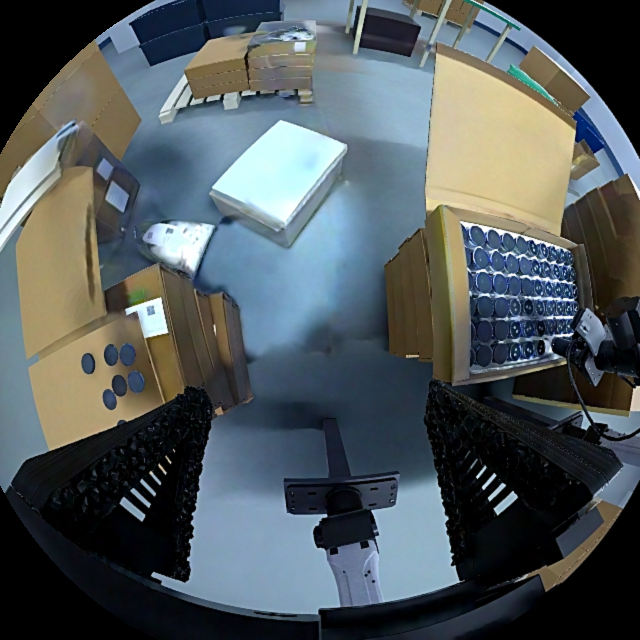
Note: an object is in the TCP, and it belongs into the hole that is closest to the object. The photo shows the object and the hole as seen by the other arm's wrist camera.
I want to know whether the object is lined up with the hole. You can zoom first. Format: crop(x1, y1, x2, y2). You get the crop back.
crop(490, 290, 590, 390)
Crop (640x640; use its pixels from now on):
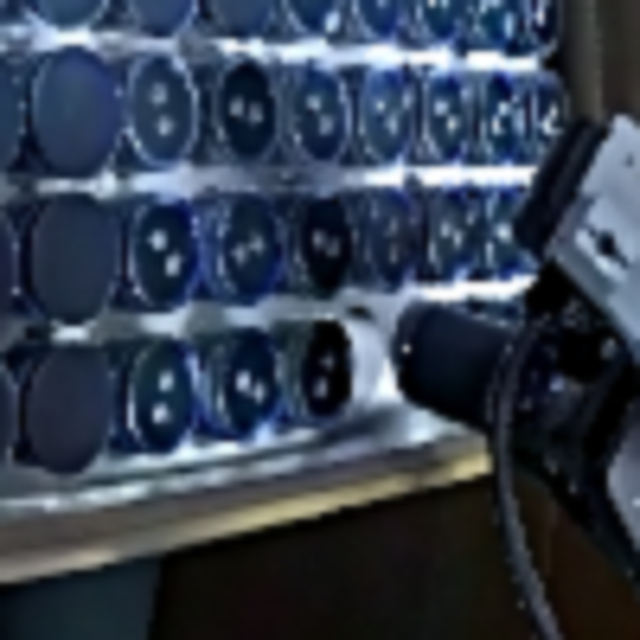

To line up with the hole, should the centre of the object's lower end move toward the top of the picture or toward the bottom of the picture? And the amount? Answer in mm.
Hard to tell from this view: probably between 3 mm up and 7 mm down. I'd look again from closer, or from another side.

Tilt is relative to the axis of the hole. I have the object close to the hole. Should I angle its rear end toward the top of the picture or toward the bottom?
Top

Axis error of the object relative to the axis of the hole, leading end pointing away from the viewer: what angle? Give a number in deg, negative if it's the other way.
-2.4

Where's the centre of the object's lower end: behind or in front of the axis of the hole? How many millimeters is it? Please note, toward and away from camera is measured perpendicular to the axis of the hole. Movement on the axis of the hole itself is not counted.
Can't tell exactly from this view: probably between 4 mm in front and 15 mm behind. A closer look or another angle would help.

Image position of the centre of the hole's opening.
[355, 361]

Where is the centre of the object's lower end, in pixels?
[428, 354]

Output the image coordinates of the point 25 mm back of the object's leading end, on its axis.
[478, 373]

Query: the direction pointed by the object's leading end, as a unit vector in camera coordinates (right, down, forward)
[-0.05, -0.19, 0.98]

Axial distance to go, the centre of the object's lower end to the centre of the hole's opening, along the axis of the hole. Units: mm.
Hard to tell from this far: about 0 to 47 mm. A closer look would settle it.

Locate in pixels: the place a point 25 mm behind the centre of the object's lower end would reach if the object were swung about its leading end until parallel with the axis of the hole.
[479, 357]

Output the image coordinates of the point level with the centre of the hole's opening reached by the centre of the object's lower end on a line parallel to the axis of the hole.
[373, 350]

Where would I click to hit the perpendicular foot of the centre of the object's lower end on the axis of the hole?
[410, 365]
